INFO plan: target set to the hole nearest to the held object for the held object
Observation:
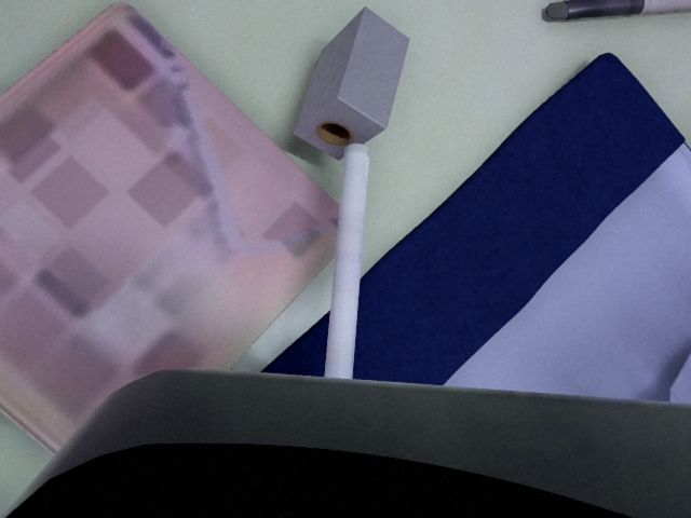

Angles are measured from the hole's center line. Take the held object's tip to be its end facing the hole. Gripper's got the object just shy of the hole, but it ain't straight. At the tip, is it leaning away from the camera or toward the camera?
Toward

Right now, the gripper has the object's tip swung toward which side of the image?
Left

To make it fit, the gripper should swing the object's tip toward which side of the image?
Right

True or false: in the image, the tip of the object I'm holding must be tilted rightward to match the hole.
True

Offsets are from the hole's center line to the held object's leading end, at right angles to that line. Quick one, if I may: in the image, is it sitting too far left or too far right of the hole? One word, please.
right

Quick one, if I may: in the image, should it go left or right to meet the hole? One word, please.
left
